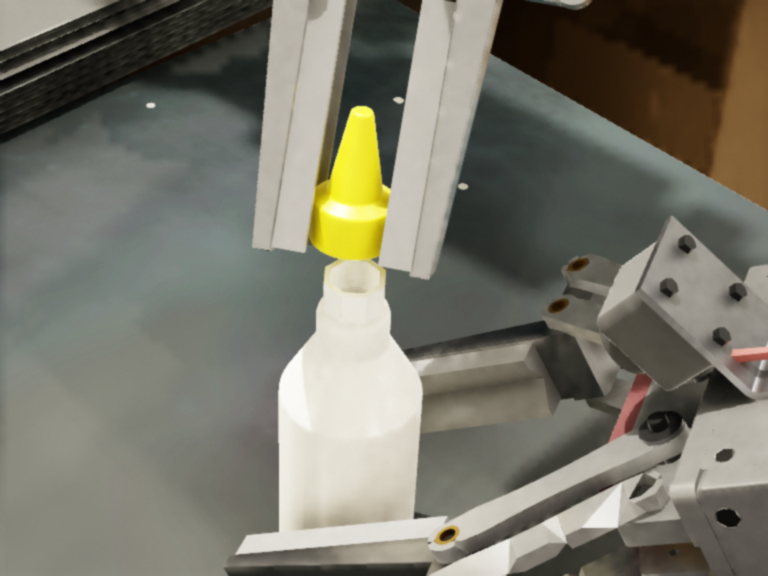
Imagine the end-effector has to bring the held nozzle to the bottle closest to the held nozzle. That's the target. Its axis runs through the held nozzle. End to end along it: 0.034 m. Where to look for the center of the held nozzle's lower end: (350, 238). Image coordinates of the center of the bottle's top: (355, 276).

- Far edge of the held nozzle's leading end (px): (351, 216)
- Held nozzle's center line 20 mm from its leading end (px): (357, 164)
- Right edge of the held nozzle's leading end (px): (393, 242)
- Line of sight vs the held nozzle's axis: 58 degrees
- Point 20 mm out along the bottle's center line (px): (357, 209)
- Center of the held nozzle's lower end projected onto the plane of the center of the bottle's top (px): (349, 268)

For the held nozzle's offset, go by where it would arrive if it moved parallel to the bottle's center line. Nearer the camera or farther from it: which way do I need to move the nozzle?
Nearer the camera.

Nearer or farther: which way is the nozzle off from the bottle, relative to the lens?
Farther

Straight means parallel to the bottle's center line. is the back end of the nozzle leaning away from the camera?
yes

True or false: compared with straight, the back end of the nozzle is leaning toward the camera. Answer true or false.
false

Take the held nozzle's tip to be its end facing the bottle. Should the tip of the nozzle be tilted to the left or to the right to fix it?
The tip should be tilted to the right.
